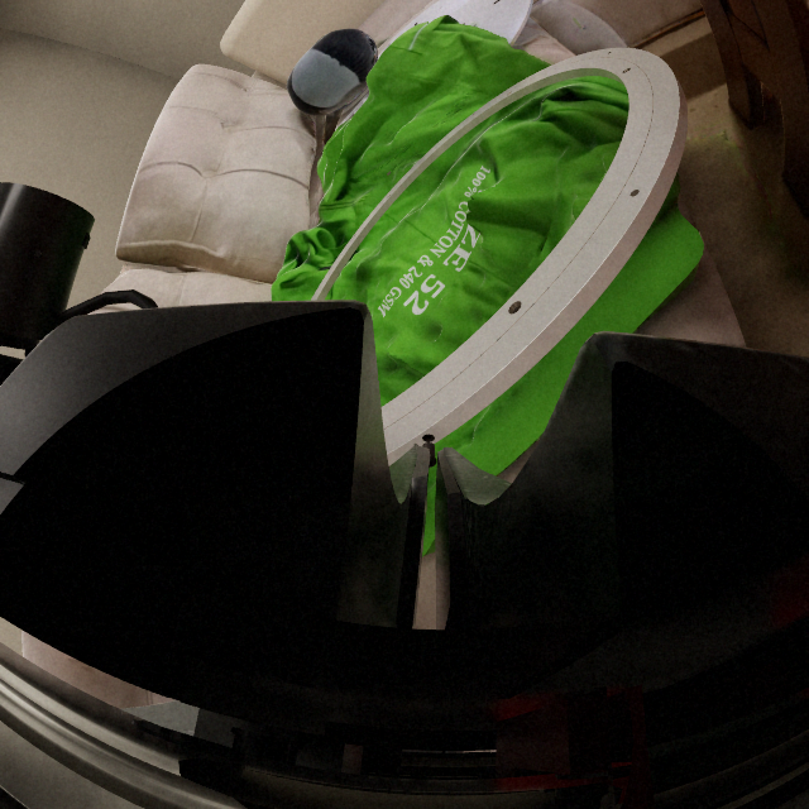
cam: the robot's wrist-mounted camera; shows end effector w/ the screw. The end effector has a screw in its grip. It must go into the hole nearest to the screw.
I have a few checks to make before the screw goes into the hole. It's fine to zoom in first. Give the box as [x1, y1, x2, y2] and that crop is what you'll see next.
[340, 370, 470, 500]
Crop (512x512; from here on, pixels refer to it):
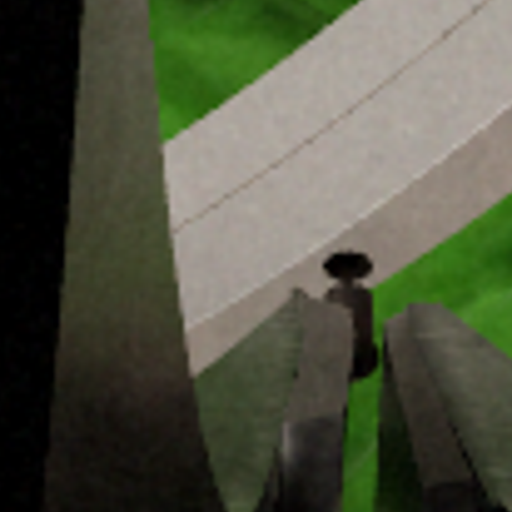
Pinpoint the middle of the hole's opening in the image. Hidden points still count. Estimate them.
(348, 266)
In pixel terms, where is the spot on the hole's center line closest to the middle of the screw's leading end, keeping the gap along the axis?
(349, 341)
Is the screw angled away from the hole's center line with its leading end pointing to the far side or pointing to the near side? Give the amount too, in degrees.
Hard to tell from this view: somewhere between 17° to the near side and 16° to the far side. A closer look or another angle would help.
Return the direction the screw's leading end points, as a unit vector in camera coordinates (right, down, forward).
[0.02, -0.75, 0.66]
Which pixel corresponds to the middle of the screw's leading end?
(348, 298)
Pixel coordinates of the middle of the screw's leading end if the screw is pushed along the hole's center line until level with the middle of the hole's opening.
(346, 222)
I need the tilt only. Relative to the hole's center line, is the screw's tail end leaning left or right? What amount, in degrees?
Unclear from this view: probably between 8° left and 25° right. I'd look again from closer, or from another side.
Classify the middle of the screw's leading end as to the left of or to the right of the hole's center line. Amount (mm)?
left, 0.1 mm
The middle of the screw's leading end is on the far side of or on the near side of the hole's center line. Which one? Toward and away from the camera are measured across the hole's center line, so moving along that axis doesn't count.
near side
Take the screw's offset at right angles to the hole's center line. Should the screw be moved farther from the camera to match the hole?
Yes
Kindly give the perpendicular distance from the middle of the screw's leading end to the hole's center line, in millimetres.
6.1 mm
